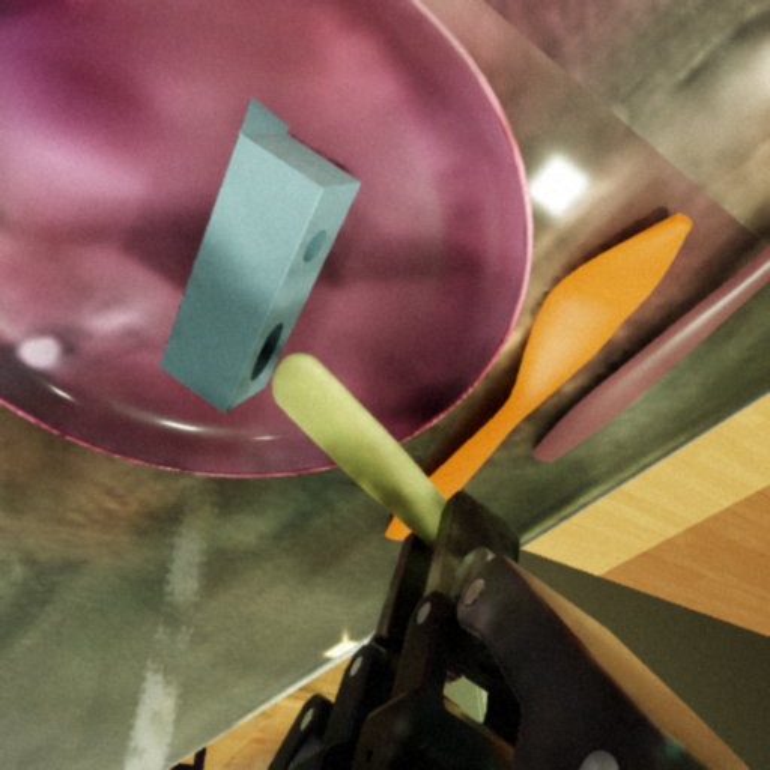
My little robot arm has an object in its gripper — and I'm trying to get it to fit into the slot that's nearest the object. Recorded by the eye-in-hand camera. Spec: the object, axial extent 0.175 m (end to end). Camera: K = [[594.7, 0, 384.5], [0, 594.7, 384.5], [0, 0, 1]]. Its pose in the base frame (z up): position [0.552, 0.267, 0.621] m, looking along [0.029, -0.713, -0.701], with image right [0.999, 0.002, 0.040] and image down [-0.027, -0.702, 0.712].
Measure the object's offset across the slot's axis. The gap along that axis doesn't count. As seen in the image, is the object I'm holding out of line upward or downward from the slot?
downward
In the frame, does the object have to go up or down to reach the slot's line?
It has to go up in the frame.
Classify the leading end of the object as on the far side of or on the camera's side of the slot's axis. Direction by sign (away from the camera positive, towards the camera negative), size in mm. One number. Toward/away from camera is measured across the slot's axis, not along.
1.9
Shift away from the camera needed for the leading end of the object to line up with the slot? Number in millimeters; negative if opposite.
-1.9
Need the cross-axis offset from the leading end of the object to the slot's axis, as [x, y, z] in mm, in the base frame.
[0.3, 1.9, 0.8]
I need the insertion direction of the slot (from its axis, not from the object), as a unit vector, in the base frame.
[-0.80, 0.32, -0.52]
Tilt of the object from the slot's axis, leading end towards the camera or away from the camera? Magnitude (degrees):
Away, 2°
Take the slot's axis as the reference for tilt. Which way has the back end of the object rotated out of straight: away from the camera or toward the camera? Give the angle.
Toward the camera, 2°
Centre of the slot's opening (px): (266, 352)
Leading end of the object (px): (279, 364)
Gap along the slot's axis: 4.5 mm
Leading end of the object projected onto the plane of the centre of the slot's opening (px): (267, 355)
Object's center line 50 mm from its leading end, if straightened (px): (420, 464)
